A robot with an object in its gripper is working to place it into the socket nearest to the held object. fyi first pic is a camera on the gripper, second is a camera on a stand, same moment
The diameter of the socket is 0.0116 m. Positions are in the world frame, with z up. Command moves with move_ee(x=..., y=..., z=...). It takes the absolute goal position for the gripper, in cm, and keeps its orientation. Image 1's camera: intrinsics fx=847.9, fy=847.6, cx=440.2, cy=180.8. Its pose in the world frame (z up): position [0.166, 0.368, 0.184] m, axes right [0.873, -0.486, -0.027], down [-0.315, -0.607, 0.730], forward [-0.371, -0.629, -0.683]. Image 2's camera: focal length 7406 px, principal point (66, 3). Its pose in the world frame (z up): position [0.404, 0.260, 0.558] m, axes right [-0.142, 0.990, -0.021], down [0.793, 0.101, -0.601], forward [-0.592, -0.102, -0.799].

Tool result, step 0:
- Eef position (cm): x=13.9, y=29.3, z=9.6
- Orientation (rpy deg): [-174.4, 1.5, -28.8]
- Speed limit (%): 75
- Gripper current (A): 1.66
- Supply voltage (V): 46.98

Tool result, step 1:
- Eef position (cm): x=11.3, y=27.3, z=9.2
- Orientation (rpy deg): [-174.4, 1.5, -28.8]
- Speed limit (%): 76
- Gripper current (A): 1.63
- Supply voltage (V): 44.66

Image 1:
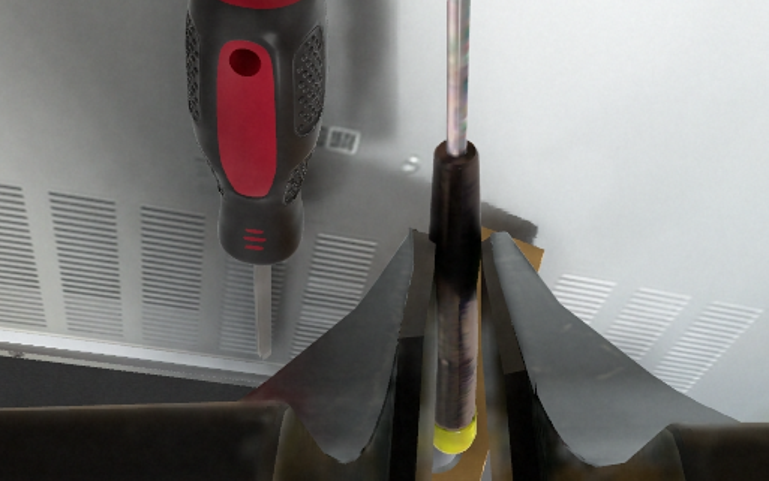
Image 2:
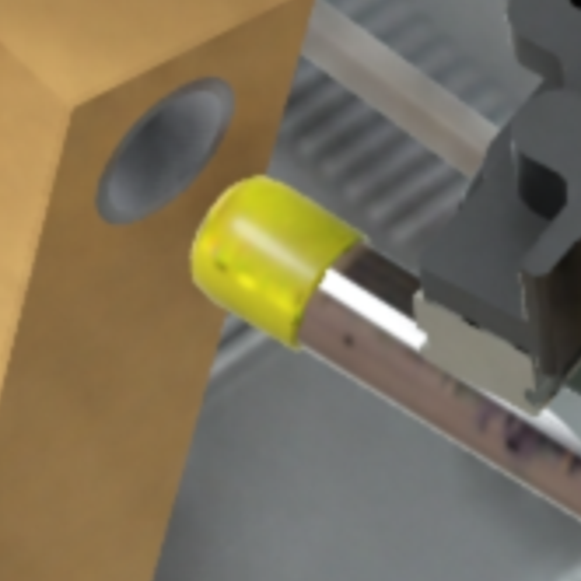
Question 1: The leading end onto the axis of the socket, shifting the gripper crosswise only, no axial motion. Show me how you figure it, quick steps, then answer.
Now at x=11.3, y=27.3, z=9.2
Move by x=-0.2, y=0.2, z=-0.2
x: 11.3 - 0.2 = 11.1
y: 27.3 + 0.2 = 27.5
z: 9.2 - 0.2 = 9.0
=> move_ee(x=11.1, y=27.5, z=9.0)

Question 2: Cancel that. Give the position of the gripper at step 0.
x=13.9, y=29.3, z=9.6

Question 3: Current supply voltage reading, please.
44.66 V
